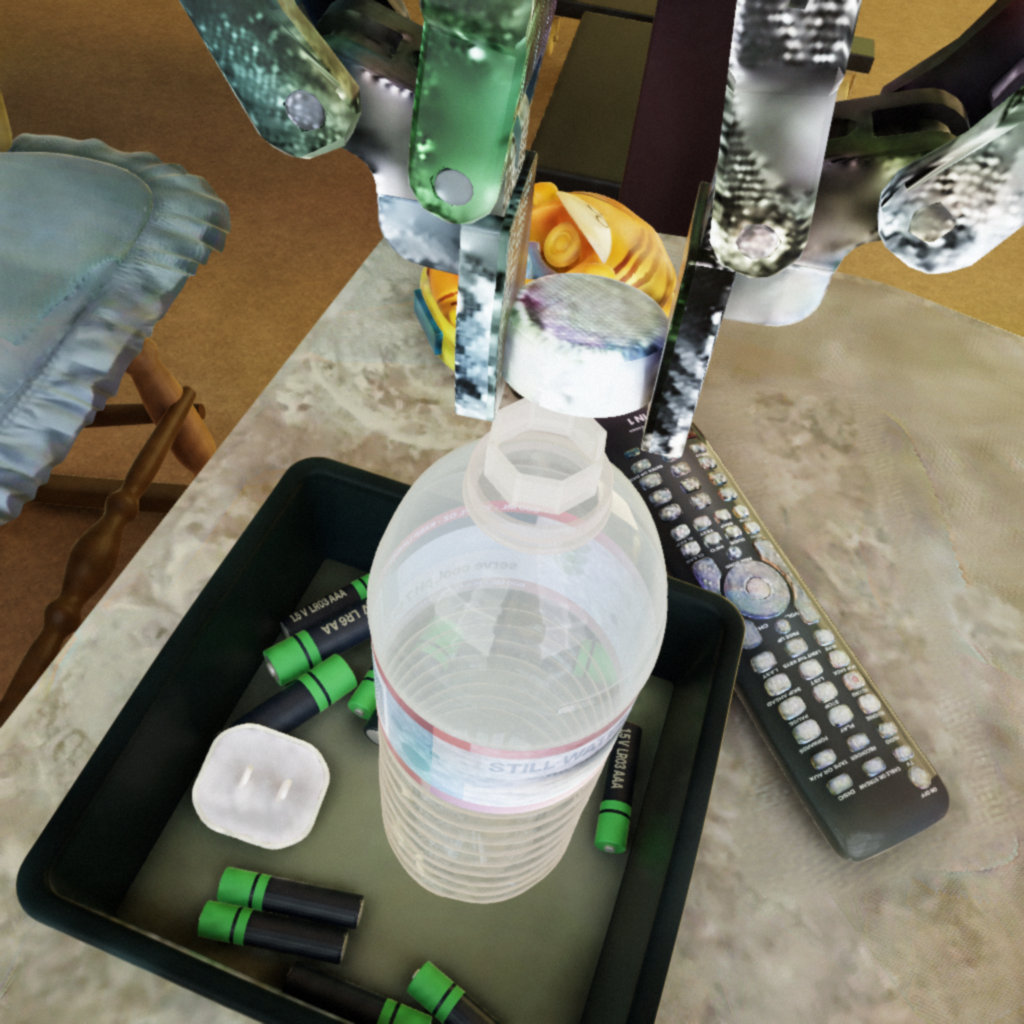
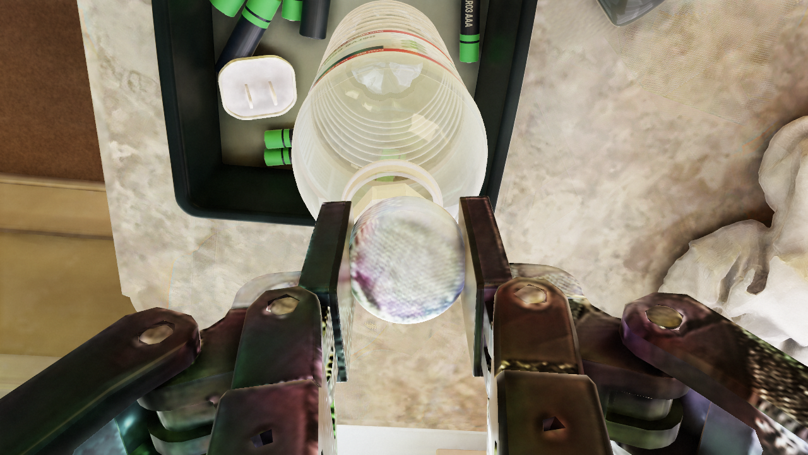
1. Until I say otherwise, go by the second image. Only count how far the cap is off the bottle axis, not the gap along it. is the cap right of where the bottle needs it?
yes
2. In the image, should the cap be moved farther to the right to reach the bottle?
No
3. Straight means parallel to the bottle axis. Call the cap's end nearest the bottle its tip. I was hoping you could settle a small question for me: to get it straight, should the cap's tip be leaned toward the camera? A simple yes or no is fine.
Yes
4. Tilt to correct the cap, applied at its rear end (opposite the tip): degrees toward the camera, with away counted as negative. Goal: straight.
-11°
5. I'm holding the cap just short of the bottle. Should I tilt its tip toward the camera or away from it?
Toward the camera.
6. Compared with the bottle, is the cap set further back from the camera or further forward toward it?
Further forward
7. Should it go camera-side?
No.
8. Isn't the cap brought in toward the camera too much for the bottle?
Yes
